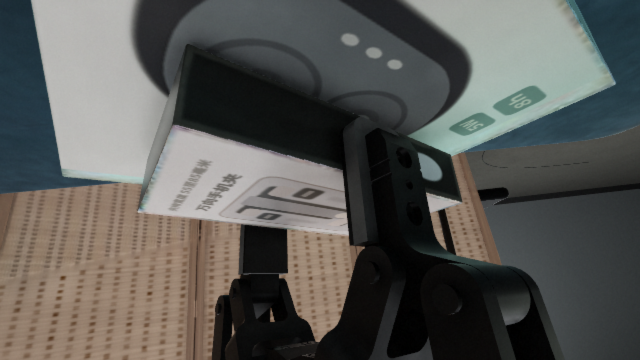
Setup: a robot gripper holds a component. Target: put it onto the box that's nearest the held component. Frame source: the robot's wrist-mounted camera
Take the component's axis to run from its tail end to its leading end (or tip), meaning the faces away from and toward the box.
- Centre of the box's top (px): [314, 134]
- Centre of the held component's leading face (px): [304, 157]
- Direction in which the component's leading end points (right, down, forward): [-0.05, -0.92, 0.38]
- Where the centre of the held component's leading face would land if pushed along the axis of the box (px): [303, 145]
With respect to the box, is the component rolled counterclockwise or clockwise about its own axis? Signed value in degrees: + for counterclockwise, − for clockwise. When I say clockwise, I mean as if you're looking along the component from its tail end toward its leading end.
0
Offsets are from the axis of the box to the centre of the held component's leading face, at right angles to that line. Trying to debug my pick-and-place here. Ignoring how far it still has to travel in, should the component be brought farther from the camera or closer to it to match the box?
Closer
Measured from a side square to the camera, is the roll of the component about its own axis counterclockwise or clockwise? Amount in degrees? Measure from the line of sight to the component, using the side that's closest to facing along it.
Clockwise, 34°
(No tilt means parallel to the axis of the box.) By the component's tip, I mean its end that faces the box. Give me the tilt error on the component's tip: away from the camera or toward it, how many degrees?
Away from the camera, 3°
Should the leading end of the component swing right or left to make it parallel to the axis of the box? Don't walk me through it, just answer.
Left
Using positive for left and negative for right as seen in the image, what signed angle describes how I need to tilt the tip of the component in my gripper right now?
3°
